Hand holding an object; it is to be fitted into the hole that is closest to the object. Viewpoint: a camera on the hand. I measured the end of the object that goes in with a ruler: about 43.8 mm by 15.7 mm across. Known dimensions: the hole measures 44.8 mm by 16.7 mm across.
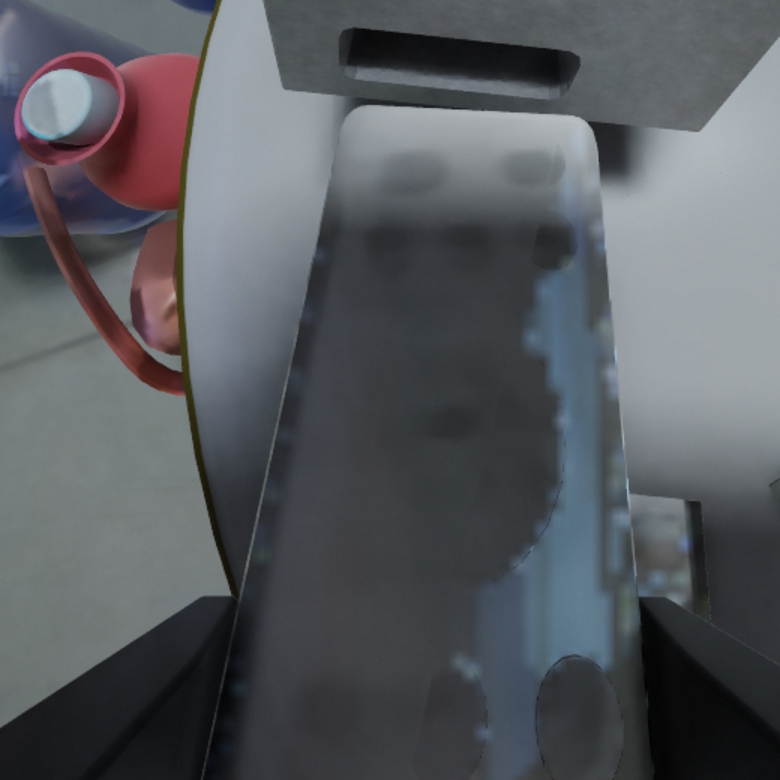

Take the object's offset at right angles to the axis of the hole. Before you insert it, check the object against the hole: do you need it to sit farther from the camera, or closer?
Closer
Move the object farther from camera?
No
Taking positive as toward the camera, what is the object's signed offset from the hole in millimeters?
-2 mm
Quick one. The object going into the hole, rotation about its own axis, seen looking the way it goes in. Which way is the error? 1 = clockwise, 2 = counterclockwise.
2
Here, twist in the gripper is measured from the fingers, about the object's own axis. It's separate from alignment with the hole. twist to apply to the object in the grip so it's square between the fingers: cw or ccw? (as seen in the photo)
cw
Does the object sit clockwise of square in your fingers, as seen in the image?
No
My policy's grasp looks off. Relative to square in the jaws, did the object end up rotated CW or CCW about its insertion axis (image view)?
CCW
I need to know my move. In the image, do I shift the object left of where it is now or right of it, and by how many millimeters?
Left of it, 3 mm
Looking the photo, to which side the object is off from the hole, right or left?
Right
